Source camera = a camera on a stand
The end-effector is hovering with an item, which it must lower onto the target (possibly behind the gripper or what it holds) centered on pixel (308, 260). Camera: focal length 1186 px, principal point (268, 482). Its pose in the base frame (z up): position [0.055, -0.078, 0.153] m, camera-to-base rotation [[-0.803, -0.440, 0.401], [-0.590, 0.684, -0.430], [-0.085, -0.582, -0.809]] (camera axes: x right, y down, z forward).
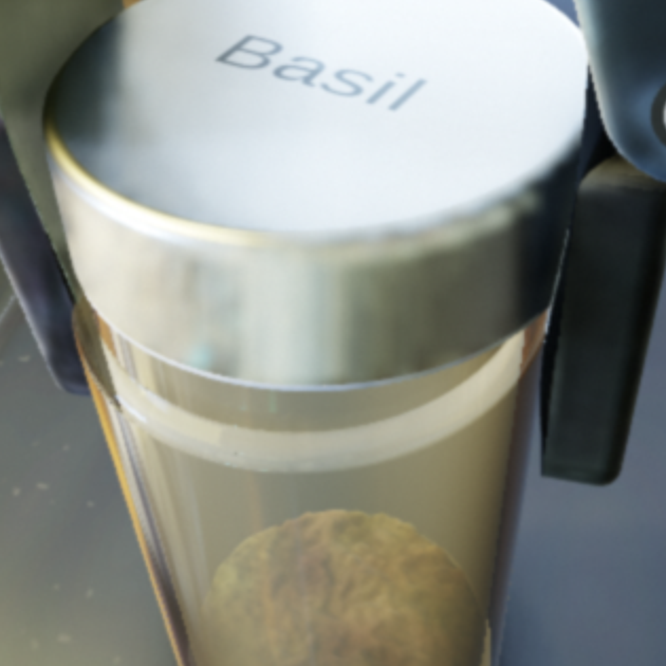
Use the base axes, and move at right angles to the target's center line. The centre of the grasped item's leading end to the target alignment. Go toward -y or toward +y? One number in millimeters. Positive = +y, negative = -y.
1.3
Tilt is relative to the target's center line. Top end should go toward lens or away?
toward
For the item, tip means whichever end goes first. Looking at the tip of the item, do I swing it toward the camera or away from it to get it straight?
Away
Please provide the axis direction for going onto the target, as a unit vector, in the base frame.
[0.00, 0.00, -1.00]
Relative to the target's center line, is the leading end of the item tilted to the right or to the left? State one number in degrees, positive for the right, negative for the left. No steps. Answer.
-1
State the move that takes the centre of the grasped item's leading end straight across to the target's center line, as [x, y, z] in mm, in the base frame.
[1.2, 1.3, 0.0]
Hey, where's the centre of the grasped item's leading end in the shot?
(325, 219)
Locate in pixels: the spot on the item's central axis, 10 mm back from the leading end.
(320, 115)
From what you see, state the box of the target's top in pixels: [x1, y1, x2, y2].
[74, 110, 550, 449]
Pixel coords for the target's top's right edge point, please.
(549, 240)
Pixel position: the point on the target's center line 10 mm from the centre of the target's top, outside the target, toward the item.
(301, 171)
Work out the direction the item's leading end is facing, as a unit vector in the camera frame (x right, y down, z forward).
[0.07, 0.67, 0.73]
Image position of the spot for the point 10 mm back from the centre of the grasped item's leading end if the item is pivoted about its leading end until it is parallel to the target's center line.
(319, 124)
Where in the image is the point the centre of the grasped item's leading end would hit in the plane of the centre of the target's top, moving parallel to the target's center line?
(327, 256)
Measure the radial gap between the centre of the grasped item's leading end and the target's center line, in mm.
1.8 mm
